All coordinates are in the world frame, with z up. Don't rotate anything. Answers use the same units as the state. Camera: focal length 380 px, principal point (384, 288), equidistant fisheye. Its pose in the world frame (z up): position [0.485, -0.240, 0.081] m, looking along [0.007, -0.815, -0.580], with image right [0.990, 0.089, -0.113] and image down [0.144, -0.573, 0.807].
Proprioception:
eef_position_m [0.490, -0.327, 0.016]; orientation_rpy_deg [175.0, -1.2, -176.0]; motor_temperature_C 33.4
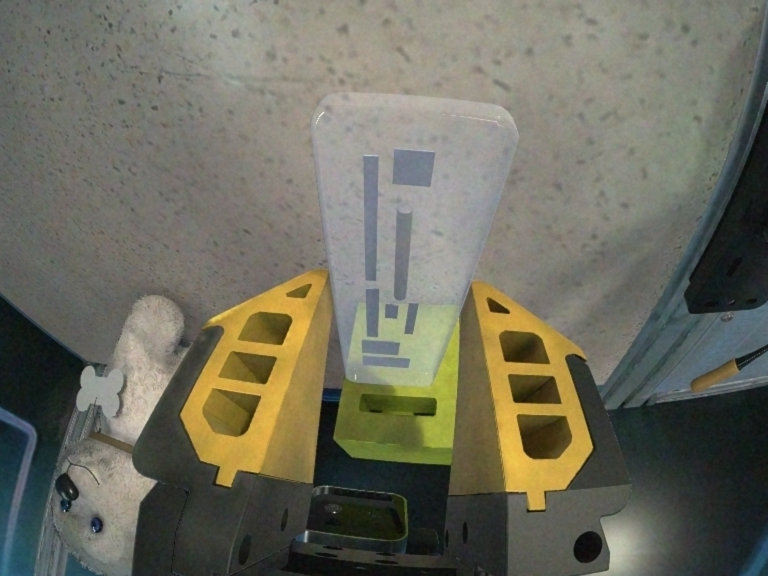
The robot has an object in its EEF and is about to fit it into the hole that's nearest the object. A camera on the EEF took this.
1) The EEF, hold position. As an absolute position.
[0.490, -0.327, 0.016]
